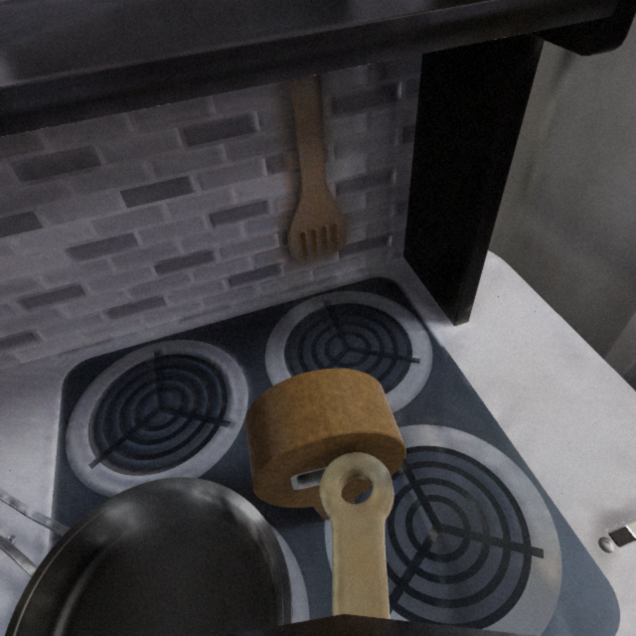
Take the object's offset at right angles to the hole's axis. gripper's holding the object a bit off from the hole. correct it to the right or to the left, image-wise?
to the left

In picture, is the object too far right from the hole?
Yes

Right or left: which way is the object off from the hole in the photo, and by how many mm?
Right, 11.7 mm

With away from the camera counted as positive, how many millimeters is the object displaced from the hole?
-20.2 mm

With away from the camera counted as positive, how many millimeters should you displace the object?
20.2 mm

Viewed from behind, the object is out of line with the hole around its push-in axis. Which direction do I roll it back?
Clockwise

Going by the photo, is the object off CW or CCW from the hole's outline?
It's off 7° CCW.

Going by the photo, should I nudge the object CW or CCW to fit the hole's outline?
Nudge it 7° CW.

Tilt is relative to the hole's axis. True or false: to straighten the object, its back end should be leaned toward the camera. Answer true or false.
false

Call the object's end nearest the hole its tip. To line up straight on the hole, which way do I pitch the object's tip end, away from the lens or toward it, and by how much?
Toward the lens, 3°

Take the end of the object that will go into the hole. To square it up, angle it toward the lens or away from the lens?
Toward the lens

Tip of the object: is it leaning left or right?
Right.

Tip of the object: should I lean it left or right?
Left.
